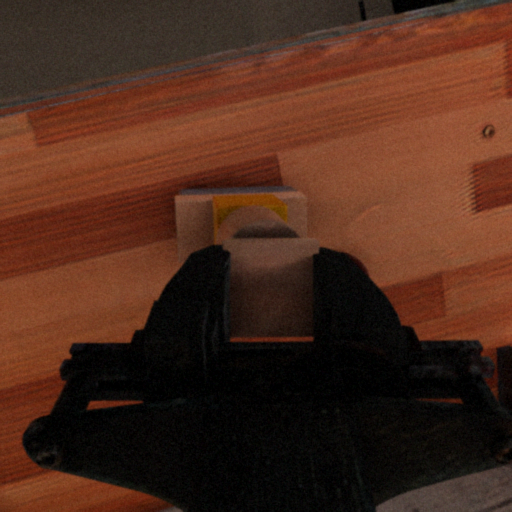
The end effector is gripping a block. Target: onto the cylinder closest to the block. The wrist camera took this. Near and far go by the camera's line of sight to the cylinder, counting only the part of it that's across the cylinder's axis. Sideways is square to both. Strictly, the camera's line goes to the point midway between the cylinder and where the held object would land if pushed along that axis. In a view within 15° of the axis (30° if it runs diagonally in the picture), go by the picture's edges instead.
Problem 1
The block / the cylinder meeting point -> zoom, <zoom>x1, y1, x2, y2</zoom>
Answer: <zoom>150, 160, 340, 350</zoom>
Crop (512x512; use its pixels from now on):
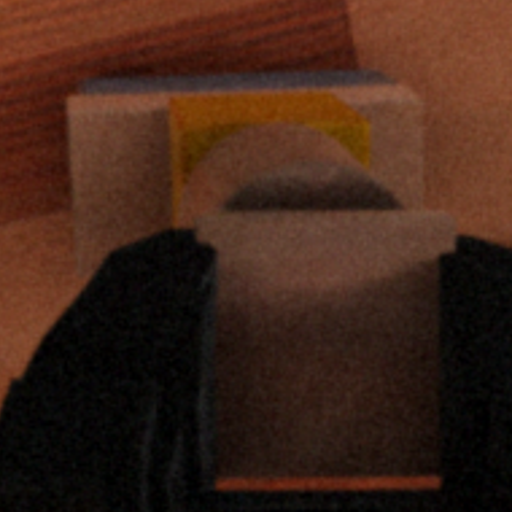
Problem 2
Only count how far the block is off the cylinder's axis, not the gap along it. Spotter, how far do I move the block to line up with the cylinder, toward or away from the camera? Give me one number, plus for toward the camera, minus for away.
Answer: +5 mm
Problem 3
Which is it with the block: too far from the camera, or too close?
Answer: Too far from the camera, 5 mm.
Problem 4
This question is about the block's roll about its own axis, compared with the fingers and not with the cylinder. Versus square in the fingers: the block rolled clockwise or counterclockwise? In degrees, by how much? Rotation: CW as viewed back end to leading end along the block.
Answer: 0°
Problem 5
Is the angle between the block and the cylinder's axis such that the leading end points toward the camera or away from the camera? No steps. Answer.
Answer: Away
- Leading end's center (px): (324, 330)
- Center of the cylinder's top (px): (310, 276)
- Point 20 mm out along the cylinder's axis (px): (339, 326)
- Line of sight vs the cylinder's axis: 19°
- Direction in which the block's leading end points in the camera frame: [0.01, -0.09, 1.00]
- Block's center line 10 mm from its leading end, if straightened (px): (339, 358)
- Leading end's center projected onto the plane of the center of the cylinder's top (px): (316, 316)
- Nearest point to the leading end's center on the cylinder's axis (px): (317, 289)
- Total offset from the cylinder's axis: 5 mm
